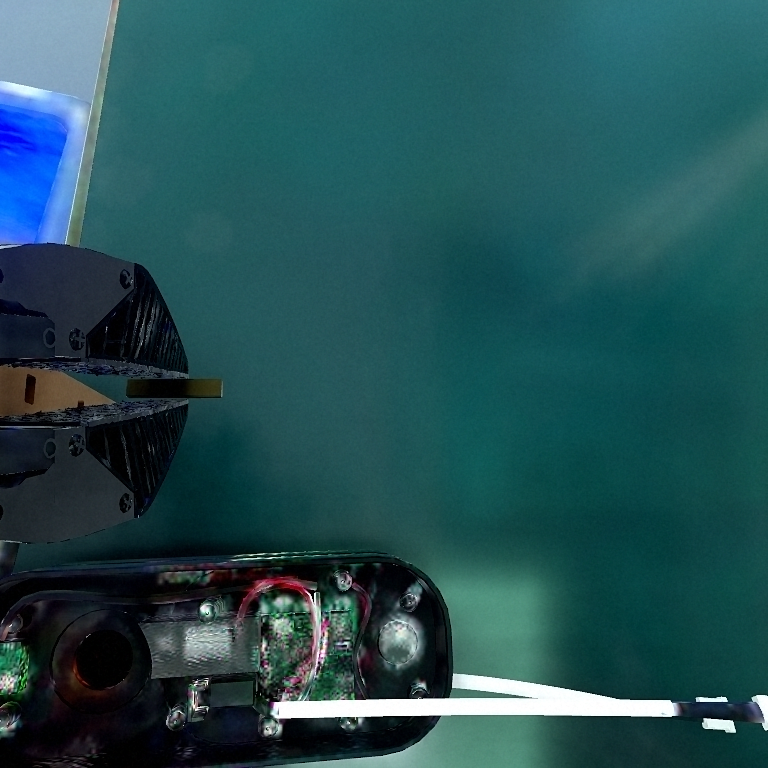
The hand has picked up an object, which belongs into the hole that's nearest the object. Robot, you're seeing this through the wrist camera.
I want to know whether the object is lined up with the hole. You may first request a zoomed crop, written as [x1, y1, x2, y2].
[0, 250, 280, 530]
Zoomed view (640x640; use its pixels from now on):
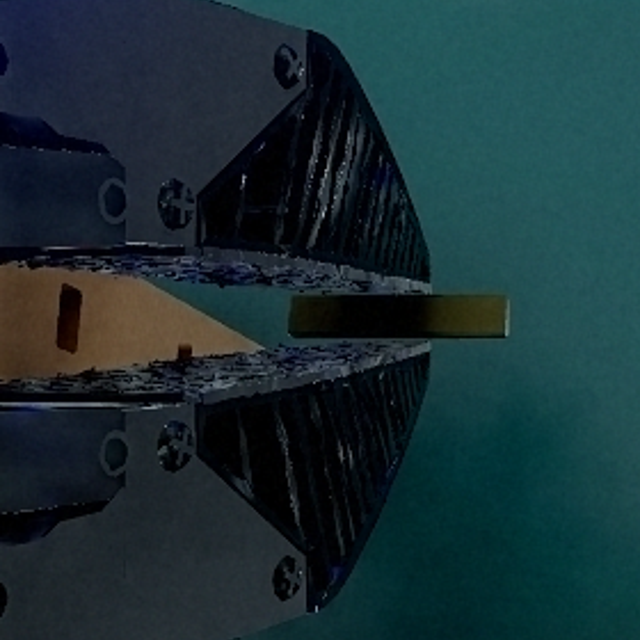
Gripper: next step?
Move the object 3.3 mm toward the viewer. Then push it straight in.
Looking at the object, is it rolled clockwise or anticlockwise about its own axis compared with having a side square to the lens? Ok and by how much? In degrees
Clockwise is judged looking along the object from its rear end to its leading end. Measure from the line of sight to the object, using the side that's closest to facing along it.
Clockwise, 11 degrees
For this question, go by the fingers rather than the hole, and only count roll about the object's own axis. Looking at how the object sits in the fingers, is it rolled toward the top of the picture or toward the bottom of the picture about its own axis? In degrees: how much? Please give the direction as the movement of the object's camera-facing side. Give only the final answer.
Up, 12 degrees
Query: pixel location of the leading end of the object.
(291,316)
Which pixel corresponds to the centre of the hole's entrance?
(69,318)
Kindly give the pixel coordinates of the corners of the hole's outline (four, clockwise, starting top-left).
(61,281), (82,291), (76,354), (55,346)
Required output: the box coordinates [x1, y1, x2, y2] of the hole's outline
[55, 281, 82, 354]
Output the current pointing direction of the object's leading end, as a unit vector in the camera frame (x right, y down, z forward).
[-0.99, 0.00, -0.14]
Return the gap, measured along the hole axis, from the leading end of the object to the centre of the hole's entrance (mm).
28.3 mm
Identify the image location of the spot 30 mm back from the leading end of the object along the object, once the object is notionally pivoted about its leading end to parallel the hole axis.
(507,317)
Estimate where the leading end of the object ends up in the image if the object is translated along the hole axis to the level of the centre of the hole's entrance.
(79,315)
